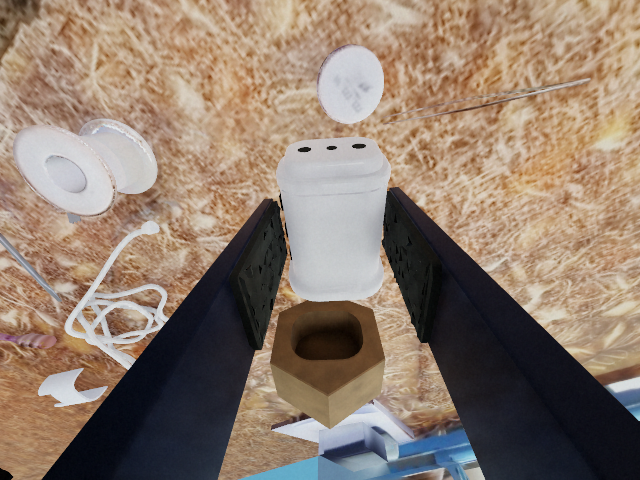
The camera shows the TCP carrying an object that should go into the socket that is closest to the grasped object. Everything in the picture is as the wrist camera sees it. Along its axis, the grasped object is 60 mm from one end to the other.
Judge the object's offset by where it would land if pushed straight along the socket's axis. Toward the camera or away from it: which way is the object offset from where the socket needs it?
Toward
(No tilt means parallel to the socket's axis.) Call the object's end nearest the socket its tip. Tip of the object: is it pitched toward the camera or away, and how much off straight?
Away, 9°
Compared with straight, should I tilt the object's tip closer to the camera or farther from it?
Closer to the camera.
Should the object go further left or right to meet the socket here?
left
